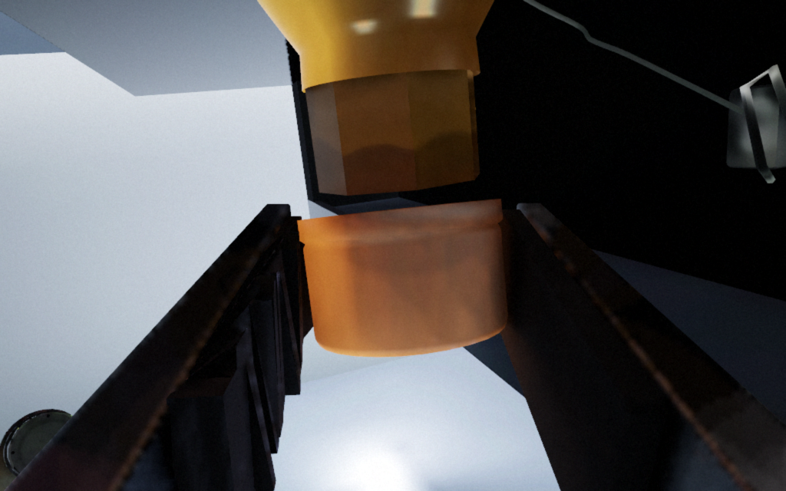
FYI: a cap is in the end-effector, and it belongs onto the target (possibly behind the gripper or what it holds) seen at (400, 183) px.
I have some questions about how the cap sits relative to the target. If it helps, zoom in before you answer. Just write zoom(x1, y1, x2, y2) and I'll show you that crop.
zoom(230, 110, 550, 430)
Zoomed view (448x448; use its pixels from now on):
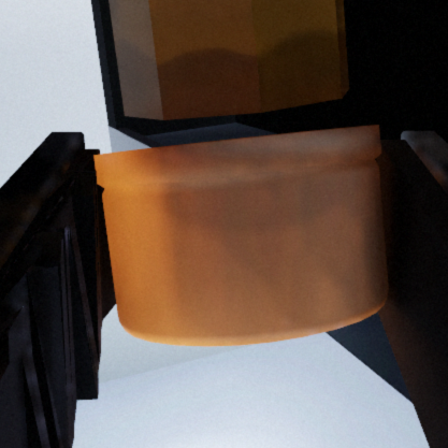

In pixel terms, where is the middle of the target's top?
(238, 103)

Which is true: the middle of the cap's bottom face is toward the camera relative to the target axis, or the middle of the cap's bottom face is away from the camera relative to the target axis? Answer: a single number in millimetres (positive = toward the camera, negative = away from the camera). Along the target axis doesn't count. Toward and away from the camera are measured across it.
2.8

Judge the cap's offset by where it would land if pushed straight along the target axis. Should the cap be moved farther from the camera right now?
Yes

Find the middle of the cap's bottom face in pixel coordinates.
(235, 140)

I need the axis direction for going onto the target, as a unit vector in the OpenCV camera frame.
[-0.10, -0.97, -0.22]

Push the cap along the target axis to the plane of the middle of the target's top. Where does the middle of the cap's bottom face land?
(232, 106)

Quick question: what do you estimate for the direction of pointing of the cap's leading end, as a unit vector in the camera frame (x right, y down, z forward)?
[-0.11, -0.99, -0.06]

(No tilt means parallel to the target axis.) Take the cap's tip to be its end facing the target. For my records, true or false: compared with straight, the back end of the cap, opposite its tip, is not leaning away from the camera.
True

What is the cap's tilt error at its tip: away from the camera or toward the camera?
The tip is off by 9.6° away from the camera.

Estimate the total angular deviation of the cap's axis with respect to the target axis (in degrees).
9.6°
